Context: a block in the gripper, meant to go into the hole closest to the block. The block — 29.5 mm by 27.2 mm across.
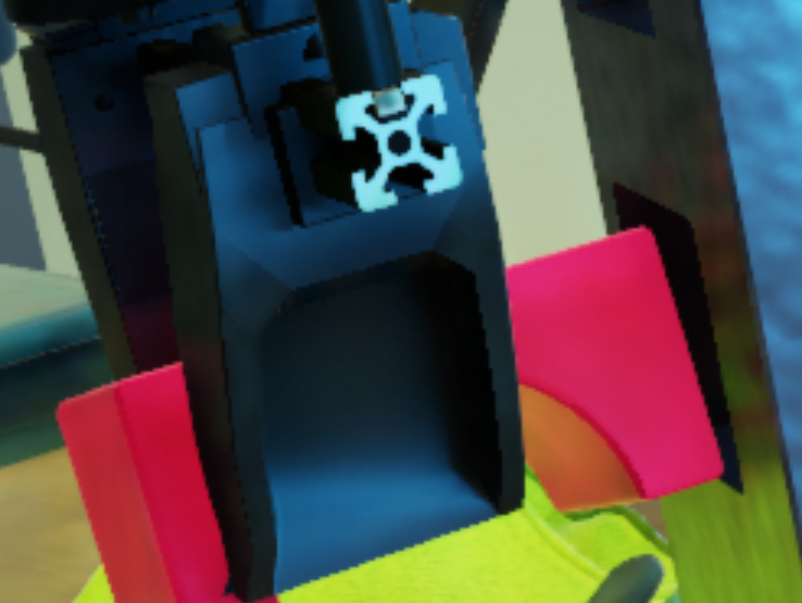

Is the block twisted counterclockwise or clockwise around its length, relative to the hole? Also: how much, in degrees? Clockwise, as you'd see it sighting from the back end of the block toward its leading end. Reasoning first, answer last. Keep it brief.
Across its leading end, its midline runs from [606, 239] to [680, 483]
Matched to the hole, that would run from [616, 239] to [669, 481]
So it's rolled about 13° counterclockwise
Final answer: 13 degrees counterclockwise

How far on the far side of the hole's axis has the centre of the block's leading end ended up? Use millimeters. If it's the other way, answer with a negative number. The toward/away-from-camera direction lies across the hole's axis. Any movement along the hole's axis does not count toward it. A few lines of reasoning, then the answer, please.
Leading end at [643, 361], hole at [676, 335]
Gap along the axis ≈ 3.4 mm
Pushed straight in, it lands at [673, 353]
Its miss has a component of 7.4 px to the far side
Scale that way ≈ 2.14 px/mm
Offset = 7.4 / 2.14 = 3.5 mm
Final answer: 3.5

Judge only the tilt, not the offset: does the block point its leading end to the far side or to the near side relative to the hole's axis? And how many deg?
7 degrees to the far side

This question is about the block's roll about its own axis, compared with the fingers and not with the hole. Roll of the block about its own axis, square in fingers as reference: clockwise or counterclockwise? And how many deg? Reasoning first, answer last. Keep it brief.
Across its leading end, its midline runs from [606, 239] to [680, 483]
Square in the fingers, that would run from [616, 239] to [668, 481]
So it's rolled about 13° counterclockwise
Final answer: 13 degrees counterclockwise

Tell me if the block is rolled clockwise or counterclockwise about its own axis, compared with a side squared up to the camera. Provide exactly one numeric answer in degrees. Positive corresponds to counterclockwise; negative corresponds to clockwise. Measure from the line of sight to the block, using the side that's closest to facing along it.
-1

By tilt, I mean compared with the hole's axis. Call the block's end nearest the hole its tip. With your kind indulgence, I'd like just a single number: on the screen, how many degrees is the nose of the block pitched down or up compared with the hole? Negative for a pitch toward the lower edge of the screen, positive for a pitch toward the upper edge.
+3°

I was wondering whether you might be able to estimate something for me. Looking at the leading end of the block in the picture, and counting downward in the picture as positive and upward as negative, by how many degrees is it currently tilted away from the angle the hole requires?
-3°

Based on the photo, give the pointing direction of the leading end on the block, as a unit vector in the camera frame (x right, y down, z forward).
[0.88, -0.27, 0.39]

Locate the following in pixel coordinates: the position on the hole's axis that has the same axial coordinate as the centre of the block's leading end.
[645, 342]
